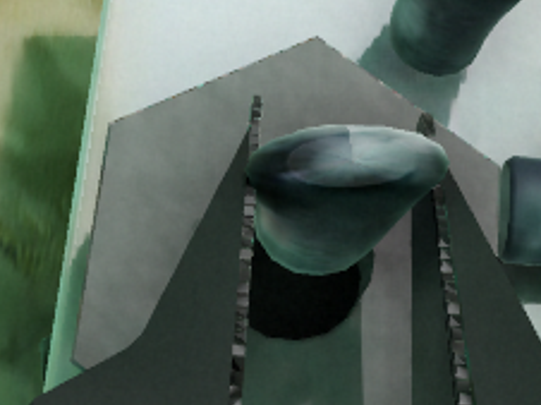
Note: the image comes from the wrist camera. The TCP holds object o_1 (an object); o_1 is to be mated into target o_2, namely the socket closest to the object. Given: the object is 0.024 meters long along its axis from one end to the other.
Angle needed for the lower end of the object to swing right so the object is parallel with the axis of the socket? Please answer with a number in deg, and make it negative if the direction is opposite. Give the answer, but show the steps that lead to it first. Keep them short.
Lower end at (315, 209)
20 mm back along its center line: (343, 173)
If it were straight, that would be at (330, 163)
The difference has a component of 13.3 px right
At about 13.83 px/mm, that's 13.3 / 13.83 = 1.0 mm
Its upper end leans asin(1.0 / 20) = 3° that way, so its lower end points left
Final answer: 3
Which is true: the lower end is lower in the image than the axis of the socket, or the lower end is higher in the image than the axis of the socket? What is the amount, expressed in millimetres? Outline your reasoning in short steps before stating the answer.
Lower end at (315, 209), socket at (293, 260)
Gap along the axis ≈ 2.7 mm
Pushed straight in, it lands at (314, 214)
Its miss has a component of 45.5 px up in the image
Scale that way ≈ 11.68 px/mm
Offset = 45.5 / 11.68 = 3.9 mm
Final answer: 3.9 mm higher
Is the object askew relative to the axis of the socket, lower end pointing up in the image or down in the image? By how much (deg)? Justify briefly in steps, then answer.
Lower end at (315, 209)
20 mm back along its center line: (343, 173)
If it were straight, that would be at (330, 163)
The difference has a component of 9.1 px down in the image
At about 13.85 px/mm, that's 9.1 / 13.85 = 0.7 mm
Its upper end leans asin(0.7 / 20) = 2° that way, so its lower end points up in the image
Final answer: 2 degrees up
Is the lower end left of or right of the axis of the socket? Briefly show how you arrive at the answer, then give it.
Lower end at (315, 209), socket at (293, 260)
Gap along the axis ≈ 2.7 mm
Pushed straight in, it lands at (314, 214)
Its miss has a component of 20.7 px right
Scale that way ≈ 11.47 px/mm
Offset = 20.7 / 11.47 = 1.8 mm
Final answer: right
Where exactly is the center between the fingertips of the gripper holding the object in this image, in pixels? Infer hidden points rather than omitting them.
(337, 114)
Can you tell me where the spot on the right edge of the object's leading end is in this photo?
(380, 210)
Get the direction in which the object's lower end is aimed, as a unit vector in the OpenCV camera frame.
[-0.10, 0.33, 0.94]
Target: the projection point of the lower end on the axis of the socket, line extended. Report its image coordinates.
(294, 255)
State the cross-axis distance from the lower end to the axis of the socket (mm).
4.3
